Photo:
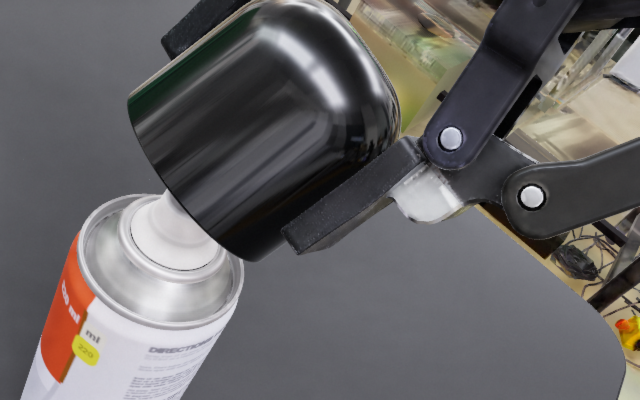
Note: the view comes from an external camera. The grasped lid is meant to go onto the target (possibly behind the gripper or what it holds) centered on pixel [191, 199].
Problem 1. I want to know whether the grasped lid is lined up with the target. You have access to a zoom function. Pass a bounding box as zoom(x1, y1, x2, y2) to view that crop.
zoom(30, 0, 390, 360)
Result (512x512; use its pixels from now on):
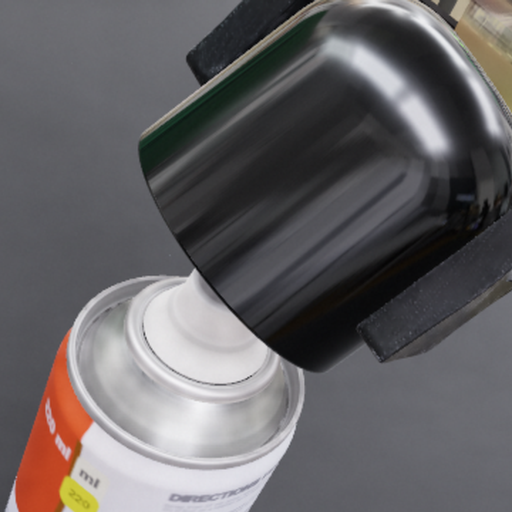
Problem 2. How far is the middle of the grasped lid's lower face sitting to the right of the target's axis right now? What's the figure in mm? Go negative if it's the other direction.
-0.5
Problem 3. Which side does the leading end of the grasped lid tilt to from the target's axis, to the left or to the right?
left
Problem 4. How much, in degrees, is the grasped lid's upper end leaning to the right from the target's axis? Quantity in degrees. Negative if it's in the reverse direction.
27
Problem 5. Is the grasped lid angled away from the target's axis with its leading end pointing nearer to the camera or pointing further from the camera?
nearer
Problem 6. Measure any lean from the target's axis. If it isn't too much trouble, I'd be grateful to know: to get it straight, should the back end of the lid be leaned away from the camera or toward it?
Toward
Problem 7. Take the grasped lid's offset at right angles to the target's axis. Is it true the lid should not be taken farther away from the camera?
No
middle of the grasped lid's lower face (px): (242,250)
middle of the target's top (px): (230,284)
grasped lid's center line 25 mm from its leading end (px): (354,167)
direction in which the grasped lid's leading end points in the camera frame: [-0.81, 0.57, 0.16]
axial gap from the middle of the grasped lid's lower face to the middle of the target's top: 15.1 mm
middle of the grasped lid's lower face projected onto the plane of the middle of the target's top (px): (216,306)
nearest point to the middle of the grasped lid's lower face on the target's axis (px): (256,228)
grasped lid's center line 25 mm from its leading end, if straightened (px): (293,143)
